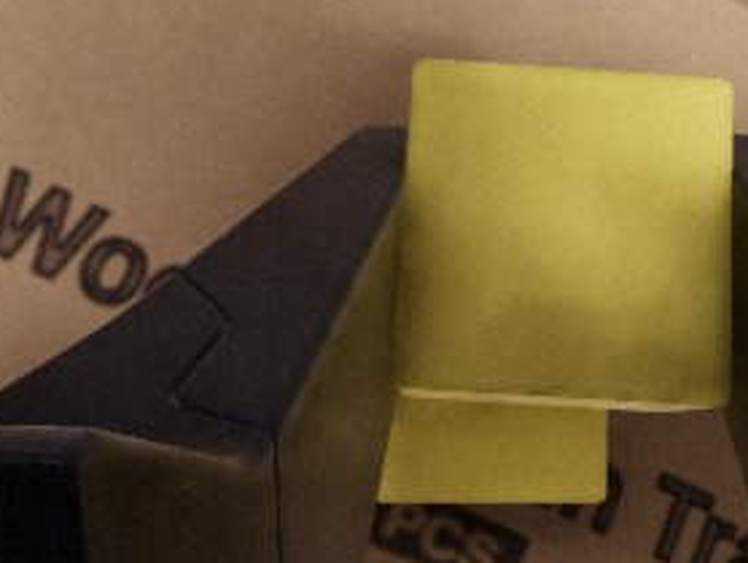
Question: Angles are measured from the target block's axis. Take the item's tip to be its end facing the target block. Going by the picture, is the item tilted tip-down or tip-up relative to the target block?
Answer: tip-down
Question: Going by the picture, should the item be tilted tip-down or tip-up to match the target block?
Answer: tip-up
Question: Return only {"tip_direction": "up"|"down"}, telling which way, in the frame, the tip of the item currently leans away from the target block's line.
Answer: {"tip_direction": "down"}
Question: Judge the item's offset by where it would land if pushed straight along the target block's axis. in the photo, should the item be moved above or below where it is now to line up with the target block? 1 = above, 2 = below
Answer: 2
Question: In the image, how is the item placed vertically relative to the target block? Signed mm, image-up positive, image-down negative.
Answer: +10 mm
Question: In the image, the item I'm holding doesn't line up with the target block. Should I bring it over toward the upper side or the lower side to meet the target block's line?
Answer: lower
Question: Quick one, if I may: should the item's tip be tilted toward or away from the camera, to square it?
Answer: Toward
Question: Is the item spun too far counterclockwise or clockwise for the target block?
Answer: Clockwise
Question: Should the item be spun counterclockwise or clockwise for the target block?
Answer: Counterclockwise
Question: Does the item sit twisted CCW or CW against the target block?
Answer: It sits twisted 2.2° CW.
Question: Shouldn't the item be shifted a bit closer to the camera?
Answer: Yes
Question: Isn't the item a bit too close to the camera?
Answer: No
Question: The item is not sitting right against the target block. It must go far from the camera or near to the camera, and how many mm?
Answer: Near to the camera, by 1 mm.
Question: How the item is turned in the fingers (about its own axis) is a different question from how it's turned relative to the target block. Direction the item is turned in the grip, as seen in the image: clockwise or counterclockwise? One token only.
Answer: clockwise
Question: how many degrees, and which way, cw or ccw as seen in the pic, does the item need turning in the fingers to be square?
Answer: 2.3° ccw
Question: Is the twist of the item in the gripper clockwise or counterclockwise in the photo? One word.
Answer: clockwise
